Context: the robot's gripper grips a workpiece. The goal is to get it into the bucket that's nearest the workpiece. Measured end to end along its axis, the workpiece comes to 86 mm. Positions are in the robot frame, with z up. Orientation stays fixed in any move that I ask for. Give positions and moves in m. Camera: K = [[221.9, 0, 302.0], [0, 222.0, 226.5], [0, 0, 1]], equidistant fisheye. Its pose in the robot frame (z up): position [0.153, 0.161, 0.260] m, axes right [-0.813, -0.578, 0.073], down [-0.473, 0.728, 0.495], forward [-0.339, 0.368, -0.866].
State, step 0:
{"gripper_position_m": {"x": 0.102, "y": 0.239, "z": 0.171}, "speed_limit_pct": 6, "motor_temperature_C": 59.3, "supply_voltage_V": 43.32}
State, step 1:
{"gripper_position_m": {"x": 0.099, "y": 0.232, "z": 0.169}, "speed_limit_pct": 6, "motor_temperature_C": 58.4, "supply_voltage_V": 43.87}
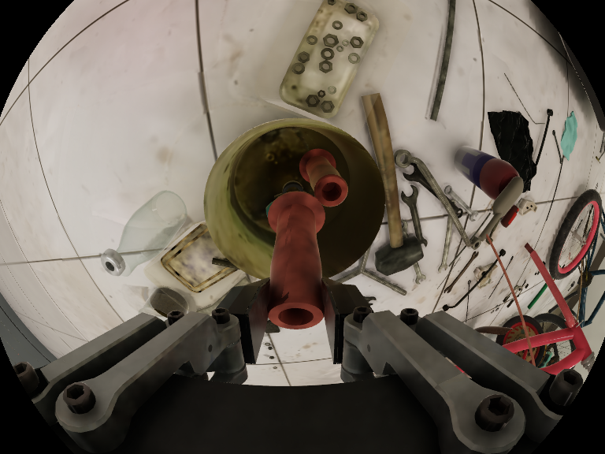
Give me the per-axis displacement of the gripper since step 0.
{"x": -0.003, "y": -0.007, "z": -0.002}

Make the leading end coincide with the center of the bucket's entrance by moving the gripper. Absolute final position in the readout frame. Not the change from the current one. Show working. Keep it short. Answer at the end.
Now at {"x": 0.099, "y": 0.232, "z": 0.169}
Move by {"x": -0.007, "y": 0.009, "z": -0.021}
x: 0.099 - 0.007 = 0.092
y: 0.232 + 0.009 = 0.241
z: 0.169 - 0.021 = 0.148
Answer: {"x": 0.092, "y": 0.241, "z": 0.148}

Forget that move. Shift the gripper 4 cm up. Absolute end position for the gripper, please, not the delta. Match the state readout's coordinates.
{"x": 0.099, "y": 0.232, "z": 0.209}

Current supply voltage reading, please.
43.87 V
